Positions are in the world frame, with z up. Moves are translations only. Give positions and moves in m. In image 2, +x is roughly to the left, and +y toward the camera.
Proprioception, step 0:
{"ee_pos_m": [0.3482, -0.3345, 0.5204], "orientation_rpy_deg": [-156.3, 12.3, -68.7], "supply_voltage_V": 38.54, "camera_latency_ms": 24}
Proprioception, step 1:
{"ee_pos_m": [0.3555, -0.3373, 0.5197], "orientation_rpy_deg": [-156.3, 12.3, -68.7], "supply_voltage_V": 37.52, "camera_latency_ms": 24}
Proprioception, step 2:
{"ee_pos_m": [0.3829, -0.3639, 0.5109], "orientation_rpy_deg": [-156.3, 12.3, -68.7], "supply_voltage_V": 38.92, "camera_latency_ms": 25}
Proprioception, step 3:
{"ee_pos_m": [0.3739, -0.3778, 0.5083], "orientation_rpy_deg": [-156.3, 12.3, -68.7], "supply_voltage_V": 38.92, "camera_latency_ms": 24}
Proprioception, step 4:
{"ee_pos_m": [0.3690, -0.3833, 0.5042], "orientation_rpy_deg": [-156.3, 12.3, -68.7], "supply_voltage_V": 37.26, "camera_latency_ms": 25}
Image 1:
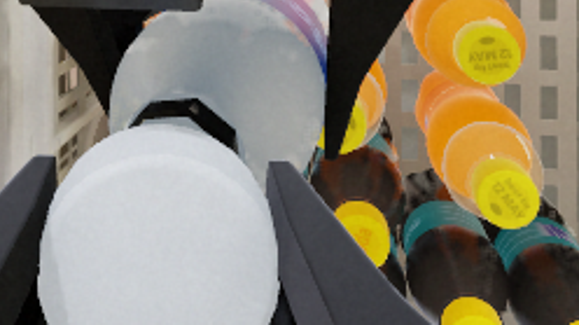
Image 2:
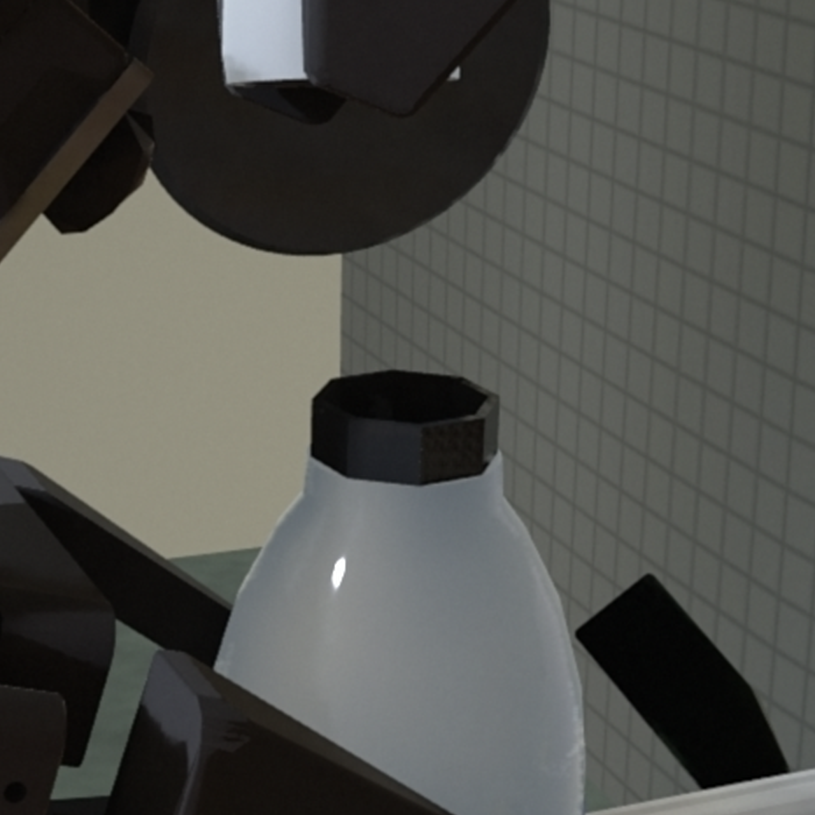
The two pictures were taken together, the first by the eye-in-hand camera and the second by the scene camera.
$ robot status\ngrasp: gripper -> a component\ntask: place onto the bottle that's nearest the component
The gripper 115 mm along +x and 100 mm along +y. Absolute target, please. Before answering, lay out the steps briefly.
Now at [0.3690, -0.3833, 0.5042]
Move by [0.1150, 0.1000, 0.0000]
x: 0.3690 + 0.1150 = 0.4840
y: -0.3833 + 0.1000 = -0.2833
z: 0.5042 + 0.0000 = 0.5042
Answer: [0.4840, -0.2833, 0.5042]
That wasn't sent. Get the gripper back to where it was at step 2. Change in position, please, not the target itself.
[0.0139, 0.0194, 0.0067]
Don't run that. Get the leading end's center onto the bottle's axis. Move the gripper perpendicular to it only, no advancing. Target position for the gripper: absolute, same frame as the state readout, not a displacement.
[0.3604, -0.3792, 0.5042]
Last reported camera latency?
25 ms
